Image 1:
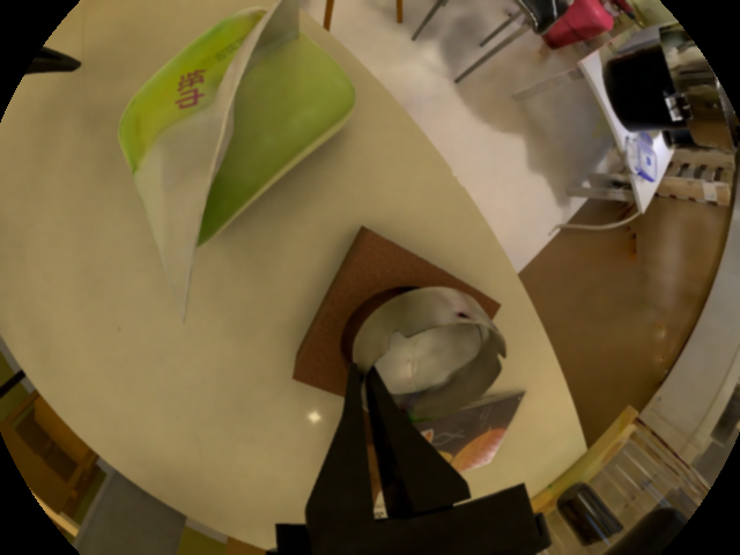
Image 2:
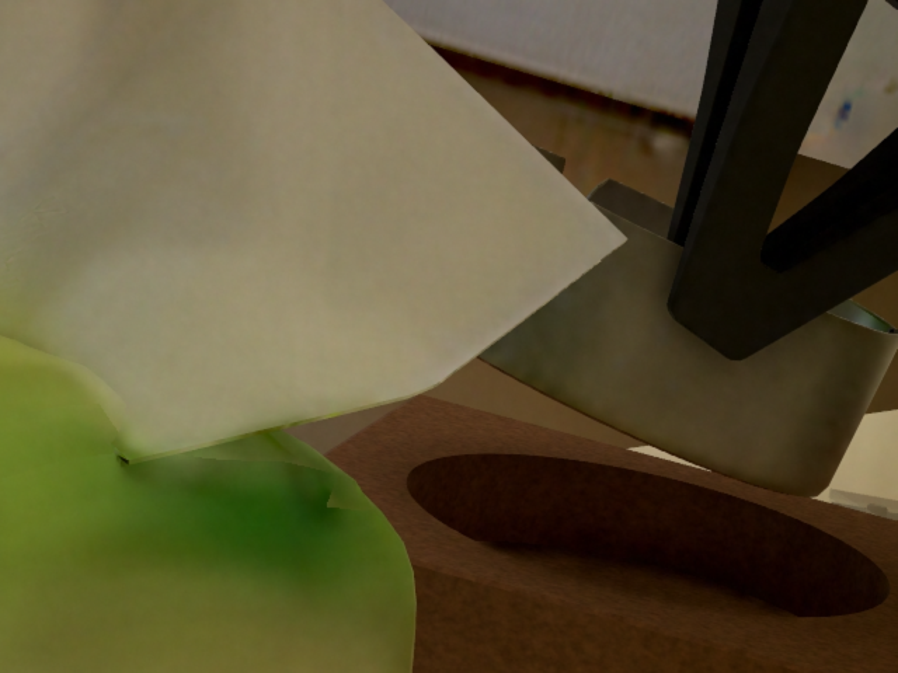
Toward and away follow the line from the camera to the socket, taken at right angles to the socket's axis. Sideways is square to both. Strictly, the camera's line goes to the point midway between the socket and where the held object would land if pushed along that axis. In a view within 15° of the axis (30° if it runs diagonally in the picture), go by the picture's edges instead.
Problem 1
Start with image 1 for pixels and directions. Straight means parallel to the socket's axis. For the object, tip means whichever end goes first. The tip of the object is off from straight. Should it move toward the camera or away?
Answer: away
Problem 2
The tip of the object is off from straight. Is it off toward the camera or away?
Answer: toward
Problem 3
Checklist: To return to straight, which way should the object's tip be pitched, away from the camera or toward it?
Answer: The tip should be pitched 12° away from the camera.
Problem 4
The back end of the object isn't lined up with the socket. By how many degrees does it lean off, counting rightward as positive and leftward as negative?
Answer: -7°
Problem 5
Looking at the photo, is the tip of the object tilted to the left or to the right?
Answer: To the right.
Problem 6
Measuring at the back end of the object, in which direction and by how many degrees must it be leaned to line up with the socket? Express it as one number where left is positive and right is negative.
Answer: -7°
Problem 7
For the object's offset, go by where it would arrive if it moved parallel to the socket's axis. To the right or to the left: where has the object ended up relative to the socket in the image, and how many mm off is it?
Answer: To the right, 10.7 mm
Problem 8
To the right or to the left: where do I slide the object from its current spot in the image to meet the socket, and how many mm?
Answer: To the left, 10.7 mm
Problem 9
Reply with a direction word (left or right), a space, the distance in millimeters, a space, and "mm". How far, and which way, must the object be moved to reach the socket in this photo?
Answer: left 10.7 mm
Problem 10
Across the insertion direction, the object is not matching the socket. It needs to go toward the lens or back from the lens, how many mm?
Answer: Back from the lens, 7.5 mm.
